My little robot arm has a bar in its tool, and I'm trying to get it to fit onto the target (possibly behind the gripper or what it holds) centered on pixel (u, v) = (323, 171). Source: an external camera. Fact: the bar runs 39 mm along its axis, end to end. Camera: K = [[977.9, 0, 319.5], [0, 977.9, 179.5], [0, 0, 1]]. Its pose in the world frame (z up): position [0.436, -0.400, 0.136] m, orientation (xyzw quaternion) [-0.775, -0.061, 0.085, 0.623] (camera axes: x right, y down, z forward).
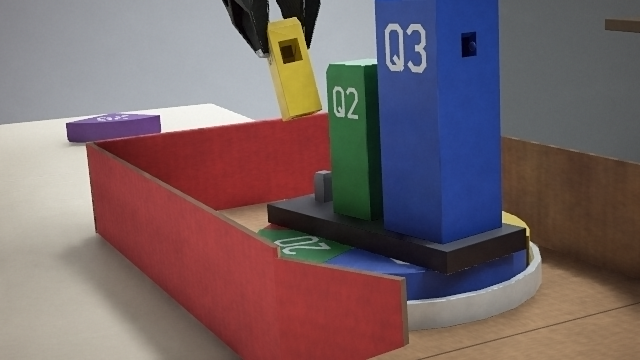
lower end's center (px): (302,115)

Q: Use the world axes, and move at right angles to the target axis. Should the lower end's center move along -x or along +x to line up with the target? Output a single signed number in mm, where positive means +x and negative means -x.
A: 7.1
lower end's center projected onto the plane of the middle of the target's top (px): (306,173)
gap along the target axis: 23.8 mm

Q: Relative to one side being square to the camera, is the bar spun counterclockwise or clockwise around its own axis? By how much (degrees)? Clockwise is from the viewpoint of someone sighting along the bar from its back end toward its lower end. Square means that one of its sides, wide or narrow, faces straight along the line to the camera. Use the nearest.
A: counterclockwise, 14°

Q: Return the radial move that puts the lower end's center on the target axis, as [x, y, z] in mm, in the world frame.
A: [7.1, 1.8, 0.0]
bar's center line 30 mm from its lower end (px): (284,44)

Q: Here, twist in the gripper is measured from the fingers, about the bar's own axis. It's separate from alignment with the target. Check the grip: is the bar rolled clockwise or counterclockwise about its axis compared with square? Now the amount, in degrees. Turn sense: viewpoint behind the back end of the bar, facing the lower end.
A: clockwise, 13°
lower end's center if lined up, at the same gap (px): (320,114)

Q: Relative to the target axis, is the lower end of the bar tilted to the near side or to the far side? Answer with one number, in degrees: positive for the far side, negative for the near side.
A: -13
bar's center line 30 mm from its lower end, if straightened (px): (298,41)
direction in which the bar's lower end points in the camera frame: [0.25, 0.97, -0.01]
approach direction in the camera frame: [0.06, 0.98, 0.21]

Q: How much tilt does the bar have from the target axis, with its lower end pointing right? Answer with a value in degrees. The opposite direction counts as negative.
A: 11

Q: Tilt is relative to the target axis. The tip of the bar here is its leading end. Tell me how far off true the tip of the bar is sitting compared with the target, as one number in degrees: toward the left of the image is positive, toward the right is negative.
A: -11°

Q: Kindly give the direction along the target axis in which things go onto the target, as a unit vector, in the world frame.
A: [0.00, 0.00, -1.00]

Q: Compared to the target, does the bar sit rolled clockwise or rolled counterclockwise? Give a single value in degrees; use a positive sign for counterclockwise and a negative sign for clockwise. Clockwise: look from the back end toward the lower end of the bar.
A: -22
